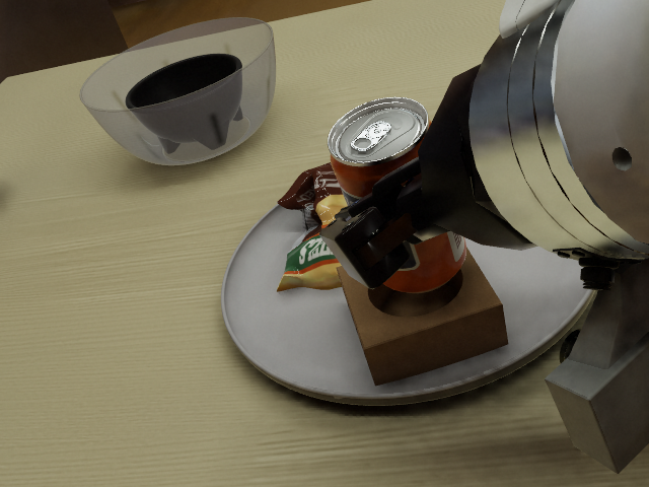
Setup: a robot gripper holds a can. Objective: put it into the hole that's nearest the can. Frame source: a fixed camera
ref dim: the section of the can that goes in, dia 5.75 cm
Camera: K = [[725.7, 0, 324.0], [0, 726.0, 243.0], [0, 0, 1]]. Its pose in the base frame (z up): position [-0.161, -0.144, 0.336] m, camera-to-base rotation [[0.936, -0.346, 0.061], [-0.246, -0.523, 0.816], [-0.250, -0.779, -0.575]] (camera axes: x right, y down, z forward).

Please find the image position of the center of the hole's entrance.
[414, 283]

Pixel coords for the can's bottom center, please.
[422, 264]

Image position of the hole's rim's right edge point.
[462, 272]

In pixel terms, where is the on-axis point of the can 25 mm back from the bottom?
[412, 236]

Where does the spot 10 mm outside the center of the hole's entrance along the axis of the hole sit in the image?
[411, 270]

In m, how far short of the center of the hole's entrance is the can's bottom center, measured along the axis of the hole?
0.0062 m

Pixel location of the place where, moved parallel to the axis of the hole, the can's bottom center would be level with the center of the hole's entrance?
[423, 272]

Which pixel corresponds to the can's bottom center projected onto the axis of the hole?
[412, 275]

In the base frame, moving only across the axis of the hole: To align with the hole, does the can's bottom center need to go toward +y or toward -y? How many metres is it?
0.0064 m -y

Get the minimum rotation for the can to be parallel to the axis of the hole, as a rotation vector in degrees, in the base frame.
[-6, 5, 0]

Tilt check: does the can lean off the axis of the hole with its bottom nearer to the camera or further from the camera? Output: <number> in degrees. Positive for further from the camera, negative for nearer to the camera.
7.0

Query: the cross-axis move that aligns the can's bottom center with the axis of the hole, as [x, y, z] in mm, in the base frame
[-8.5, -6.4, 0.0]

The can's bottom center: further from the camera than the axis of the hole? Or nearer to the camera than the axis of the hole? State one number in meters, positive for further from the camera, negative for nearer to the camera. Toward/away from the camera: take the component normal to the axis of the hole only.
0.0081
